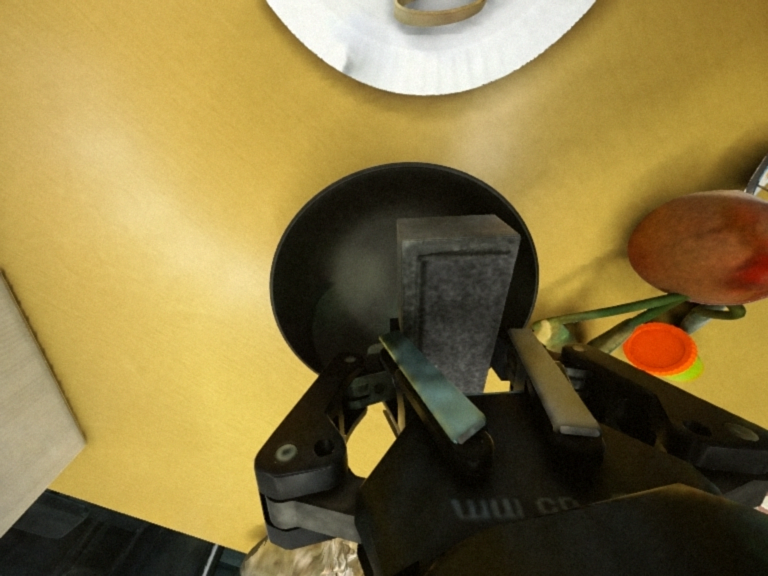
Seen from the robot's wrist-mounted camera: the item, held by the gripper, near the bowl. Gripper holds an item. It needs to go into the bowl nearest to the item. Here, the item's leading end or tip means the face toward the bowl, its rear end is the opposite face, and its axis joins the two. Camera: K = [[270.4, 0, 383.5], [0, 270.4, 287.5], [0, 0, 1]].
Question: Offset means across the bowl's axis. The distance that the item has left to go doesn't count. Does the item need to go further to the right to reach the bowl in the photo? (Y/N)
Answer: N

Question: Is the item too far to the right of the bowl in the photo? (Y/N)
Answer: Y

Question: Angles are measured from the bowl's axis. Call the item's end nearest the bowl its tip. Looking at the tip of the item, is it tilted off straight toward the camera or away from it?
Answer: Toward

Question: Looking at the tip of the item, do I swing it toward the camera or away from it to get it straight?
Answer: Away

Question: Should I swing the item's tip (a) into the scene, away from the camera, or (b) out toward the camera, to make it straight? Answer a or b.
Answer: a

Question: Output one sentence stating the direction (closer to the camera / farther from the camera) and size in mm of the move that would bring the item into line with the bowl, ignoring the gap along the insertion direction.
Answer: Move it 6.5 mm closer to the camera.
